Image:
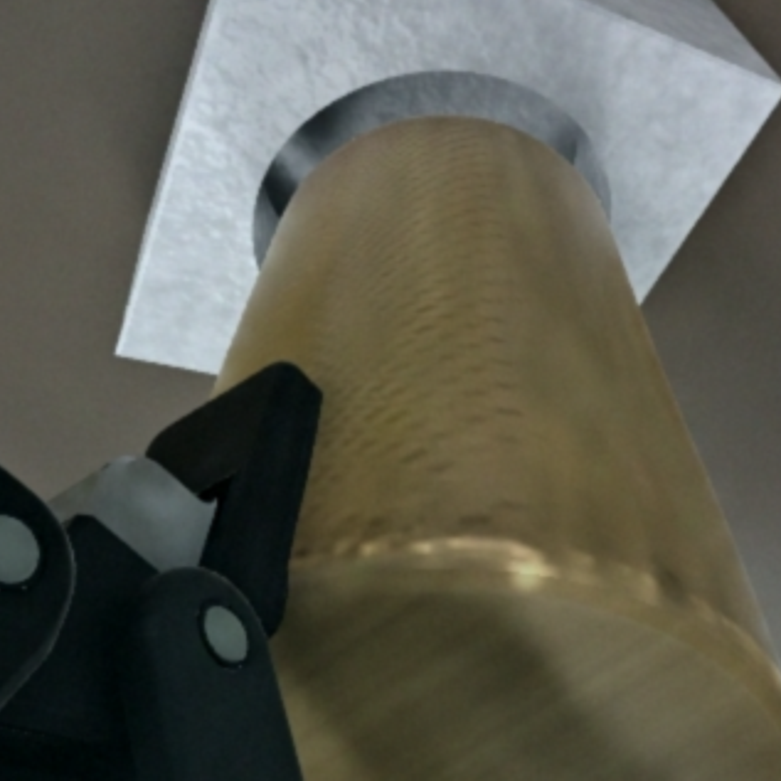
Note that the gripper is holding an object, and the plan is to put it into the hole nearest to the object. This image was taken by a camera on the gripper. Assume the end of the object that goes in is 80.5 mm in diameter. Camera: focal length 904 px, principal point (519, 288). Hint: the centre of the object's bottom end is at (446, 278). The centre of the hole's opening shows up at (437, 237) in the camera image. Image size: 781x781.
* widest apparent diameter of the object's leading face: 341 px
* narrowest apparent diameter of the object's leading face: 302 px
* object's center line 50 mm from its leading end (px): (445, 402)
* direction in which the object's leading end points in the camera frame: [-0.07, -0.47, 0.88]
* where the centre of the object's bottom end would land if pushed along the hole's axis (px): (441, 252)
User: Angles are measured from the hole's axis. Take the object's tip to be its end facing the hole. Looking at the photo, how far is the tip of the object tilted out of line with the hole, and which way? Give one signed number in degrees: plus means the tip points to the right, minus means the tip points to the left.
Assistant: 4.8°
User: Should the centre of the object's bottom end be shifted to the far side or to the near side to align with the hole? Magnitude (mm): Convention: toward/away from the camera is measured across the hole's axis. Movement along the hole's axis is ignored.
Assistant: near side, 5 mm
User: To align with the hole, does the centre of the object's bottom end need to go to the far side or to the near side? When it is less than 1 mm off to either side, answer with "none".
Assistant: near side
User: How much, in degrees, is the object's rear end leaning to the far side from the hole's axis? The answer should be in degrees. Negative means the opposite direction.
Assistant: -11.7
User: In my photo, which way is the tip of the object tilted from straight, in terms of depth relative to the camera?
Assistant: Away from the camera
